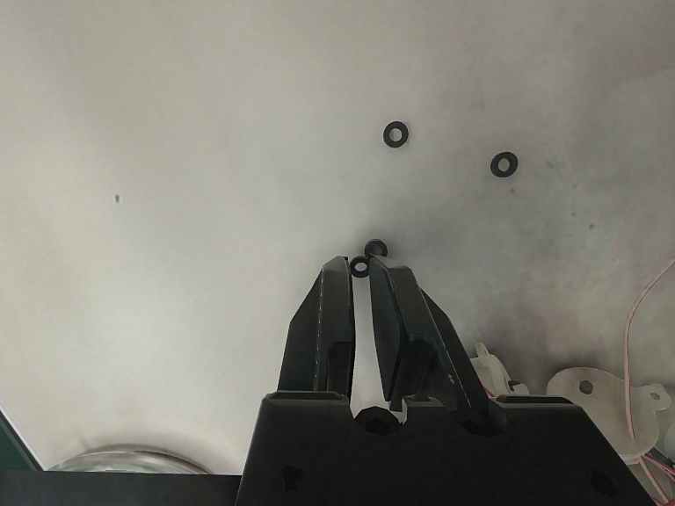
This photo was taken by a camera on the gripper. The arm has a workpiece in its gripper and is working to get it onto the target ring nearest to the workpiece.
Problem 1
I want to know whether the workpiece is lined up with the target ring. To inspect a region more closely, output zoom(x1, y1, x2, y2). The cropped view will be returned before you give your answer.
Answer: zoom(310, 220, 410, 320)
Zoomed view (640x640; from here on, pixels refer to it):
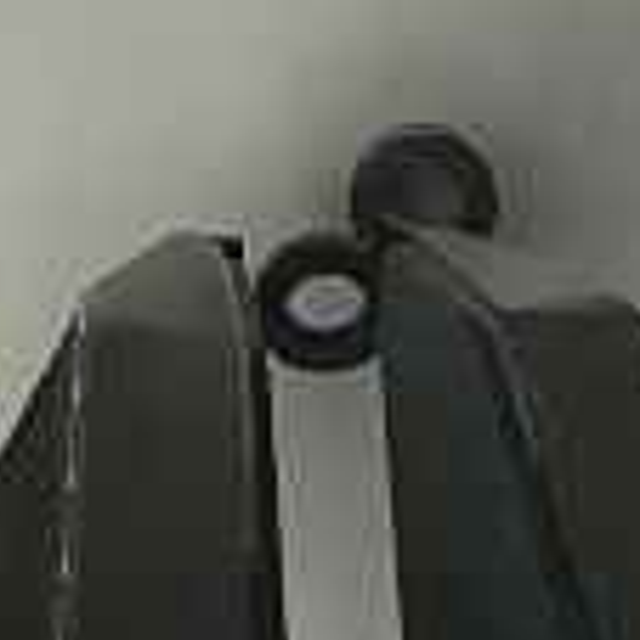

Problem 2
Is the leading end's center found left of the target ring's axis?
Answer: yes

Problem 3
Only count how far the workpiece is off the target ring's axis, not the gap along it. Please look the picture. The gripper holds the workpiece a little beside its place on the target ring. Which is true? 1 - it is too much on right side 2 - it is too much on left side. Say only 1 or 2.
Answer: 2

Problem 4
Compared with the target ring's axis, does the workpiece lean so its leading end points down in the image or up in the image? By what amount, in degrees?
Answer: Can't tell exactly from this view: somewhere between 44 deg up and 4 deg up. I'd look again from closer, or from another side.

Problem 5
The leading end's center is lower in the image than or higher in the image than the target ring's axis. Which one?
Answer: lower

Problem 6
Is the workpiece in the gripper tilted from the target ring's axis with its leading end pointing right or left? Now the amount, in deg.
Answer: Unclear from this view: somewhere between 35 deg left and 4 deg right. A closer look or another angle would help.

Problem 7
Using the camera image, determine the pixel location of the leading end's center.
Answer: (324, 295)

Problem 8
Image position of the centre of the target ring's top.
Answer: (423, 206)

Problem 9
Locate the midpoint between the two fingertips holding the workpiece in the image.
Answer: (325, 263)

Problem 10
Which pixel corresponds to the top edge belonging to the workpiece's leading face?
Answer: (327, 228)

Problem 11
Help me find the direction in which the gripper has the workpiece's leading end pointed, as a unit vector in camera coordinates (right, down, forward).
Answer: [0.01, -0.45, 0.89]

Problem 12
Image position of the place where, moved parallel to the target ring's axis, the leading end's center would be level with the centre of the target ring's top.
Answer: (323, 286)
